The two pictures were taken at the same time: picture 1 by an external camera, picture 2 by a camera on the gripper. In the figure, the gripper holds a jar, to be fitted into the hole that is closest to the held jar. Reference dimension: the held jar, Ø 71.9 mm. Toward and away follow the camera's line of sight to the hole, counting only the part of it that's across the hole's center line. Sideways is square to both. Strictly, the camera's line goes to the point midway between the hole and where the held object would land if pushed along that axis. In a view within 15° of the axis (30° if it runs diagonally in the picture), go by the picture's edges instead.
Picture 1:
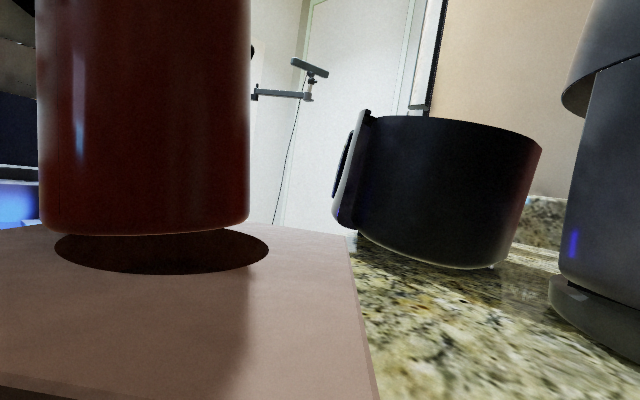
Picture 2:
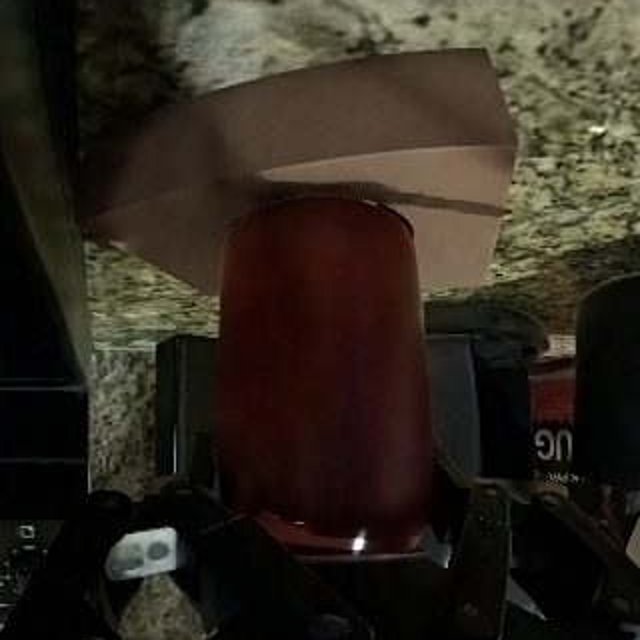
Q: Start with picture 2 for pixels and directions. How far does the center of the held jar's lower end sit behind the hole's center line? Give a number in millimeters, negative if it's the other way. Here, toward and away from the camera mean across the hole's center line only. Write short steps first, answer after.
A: Picture 2: leading end at [318, 246], hole at [320, 241]
Picture 1: leading end at [161, 223], hole at [178, 241]
Let g be the gap along the axis, d the offset away from picture 2's camera, and s the offset to the right in picture 2
s ≈ -0.9 mm
In picture 2 it looks 2.1 mm out along the axis: 0.91 g + 0.41 d = 2.1
In picture 1 it looks -7.0 mm across the axis (right is positive): 0.75 d + 0.66 s = -7.0
Solving: g = 6.2 mm, d = -8.5 mm
Answer: -8.5

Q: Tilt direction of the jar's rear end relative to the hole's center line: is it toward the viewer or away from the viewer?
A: toward
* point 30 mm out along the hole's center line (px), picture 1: [186, 170]
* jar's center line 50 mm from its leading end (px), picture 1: [160, 103]
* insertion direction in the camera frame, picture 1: [-0.15, 0.99, 0.07]
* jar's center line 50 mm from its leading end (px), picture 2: [322, 373]
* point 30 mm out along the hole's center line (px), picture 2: [323, 312]
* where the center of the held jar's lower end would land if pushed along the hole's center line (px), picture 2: [317, 232]
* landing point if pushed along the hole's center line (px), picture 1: [160, 238]

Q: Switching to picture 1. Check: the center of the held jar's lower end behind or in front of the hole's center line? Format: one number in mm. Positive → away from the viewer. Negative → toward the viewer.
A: 5.2

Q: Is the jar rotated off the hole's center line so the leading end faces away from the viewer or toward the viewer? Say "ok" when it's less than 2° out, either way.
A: toward
